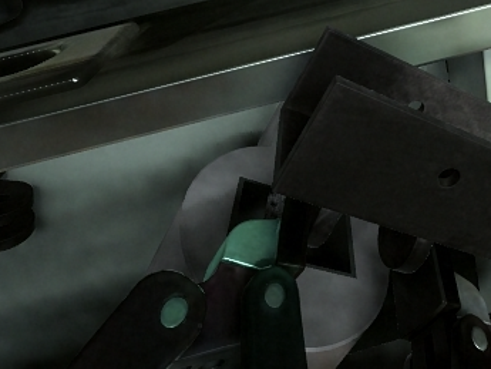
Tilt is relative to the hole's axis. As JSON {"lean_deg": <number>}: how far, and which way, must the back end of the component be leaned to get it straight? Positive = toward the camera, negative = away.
{"lean_deg": 3}
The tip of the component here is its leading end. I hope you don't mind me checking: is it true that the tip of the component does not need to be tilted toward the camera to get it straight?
Yes
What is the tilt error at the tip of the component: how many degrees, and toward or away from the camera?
3° toward the camera
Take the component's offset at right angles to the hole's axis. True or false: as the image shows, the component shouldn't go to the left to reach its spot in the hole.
False
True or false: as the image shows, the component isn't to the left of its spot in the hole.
True
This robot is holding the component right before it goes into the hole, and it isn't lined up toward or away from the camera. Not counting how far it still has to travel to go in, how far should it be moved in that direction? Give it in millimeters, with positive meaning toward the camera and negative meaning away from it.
-12.8 mm
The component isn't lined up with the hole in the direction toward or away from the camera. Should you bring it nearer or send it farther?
Farther
